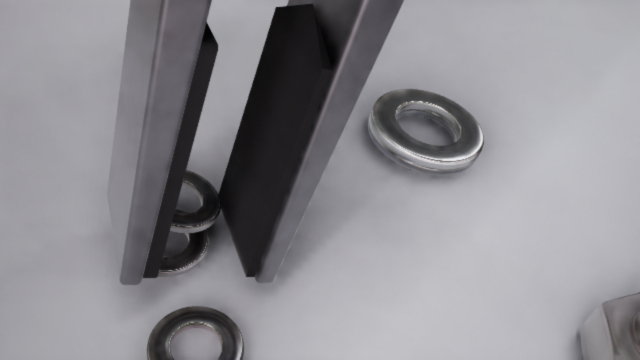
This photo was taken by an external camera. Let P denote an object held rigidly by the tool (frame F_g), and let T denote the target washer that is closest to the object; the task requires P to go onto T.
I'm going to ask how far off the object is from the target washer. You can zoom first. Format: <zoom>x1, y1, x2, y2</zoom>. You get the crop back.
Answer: <zoom>60, 100, 250, 290</zoom>
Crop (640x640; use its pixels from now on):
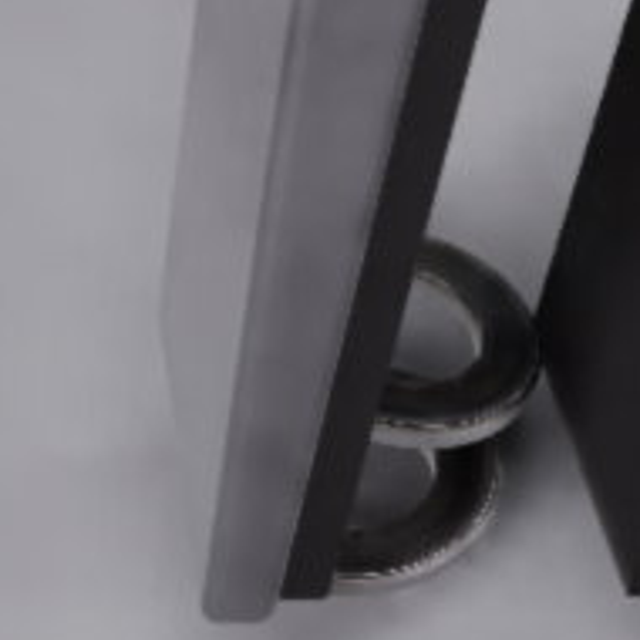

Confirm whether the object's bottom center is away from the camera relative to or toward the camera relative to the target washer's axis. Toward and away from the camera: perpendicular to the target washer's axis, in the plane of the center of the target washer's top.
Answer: Away

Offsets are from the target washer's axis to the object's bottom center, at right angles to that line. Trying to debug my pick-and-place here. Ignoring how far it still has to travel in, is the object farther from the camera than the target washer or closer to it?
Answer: Farther

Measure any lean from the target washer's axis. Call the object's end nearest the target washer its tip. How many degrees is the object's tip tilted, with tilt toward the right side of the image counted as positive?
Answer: -11°

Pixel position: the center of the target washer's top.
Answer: (358, 465)

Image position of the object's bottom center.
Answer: (401, 343)

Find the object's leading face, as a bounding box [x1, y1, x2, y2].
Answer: [260, 245, 535, 450]

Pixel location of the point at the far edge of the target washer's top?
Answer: (365, 361)

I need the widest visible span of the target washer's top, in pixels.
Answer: 291 px

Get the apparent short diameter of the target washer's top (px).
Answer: 217 px

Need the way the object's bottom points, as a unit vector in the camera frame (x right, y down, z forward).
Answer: [-0.38, 0.69, 0.62]

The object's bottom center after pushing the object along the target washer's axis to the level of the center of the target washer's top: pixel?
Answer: (399, 384)
